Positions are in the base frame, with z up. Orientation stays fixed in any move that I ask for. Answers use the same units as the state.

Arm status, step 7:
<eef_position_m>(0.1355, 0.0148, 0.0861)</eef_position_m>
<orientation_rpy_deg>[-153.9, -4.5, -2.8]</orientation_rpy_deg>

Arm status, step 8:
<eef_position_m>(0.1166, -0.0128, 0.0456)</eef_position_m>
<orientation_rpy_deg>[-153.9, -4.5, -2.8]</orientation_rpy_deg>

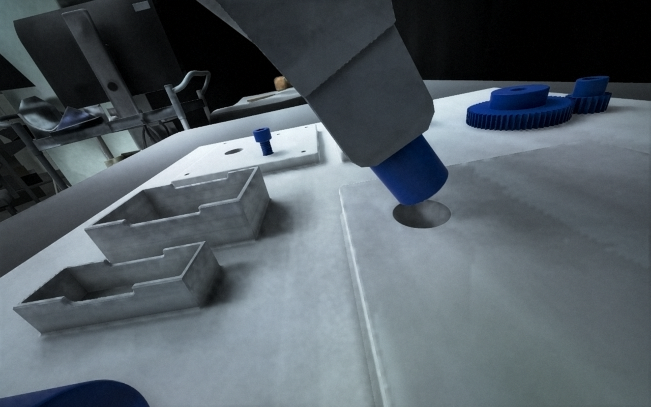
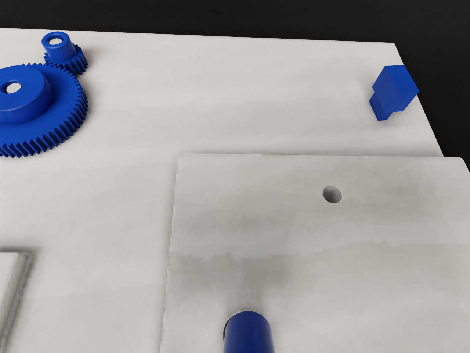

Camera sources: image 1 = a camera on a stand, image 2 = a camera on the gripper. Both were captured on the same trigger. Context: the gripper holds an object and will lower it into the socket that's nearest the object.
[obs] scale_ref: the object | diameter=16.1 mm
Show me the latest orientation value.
[-153.9, -4.5, -2.8]

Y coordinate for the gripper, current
-0.0128

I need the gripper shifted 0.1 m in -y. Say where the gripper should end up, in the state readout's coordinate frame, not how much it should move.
(0.1166, -0.1128, 0.0456)
